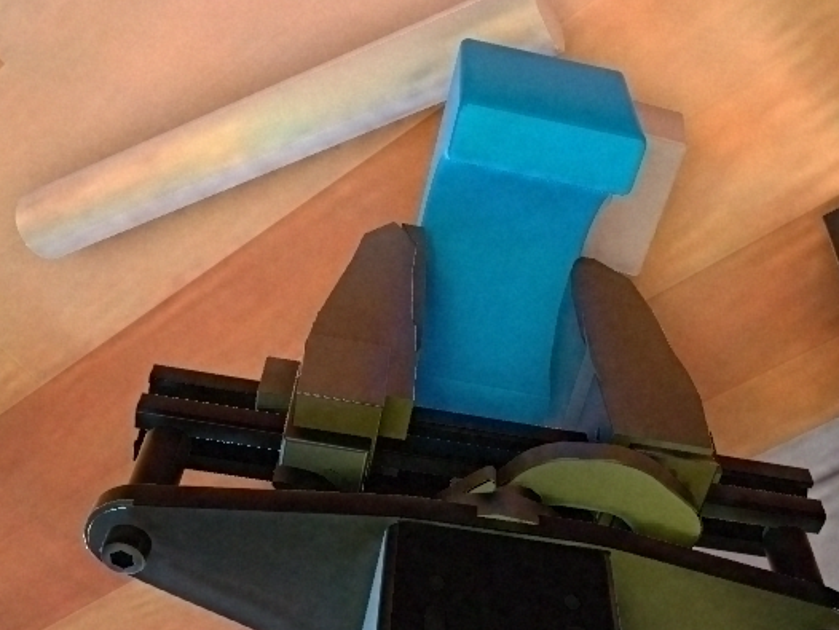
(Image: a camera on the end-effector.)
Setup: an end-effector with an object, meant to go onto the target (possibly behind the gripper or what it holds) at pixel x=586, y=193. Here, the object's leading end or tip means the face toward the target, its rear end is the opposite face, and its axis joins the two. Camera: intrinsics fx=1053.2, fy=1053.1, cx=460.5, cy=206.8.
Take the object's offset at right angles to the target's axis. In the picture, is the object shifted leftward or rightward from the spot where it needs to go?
It's shifted leftward.
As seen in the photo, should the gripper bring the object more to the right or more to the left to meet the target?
It should bring it more to the right.
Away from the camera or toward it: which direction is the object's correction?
Toward the camera.
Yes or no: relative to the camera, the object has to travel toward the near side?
Yes
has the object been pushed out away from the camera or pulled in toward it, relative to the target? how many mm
pushed out away from the camera, 2.4 mm
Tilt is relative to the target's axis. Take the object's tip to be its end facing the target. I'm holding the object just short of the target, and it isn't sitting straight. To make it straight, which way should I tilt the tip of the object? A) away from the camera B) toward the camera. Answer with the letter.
B
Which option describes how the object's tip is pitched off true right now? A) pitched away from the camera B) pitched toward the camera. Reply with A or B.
A
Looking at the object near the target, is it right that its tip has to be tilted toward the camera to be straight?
Yes
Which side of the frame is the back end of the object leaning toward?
Right
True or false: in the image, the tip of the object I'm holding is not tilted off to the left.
False
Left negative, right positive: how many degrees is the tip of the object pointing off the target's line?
-7°
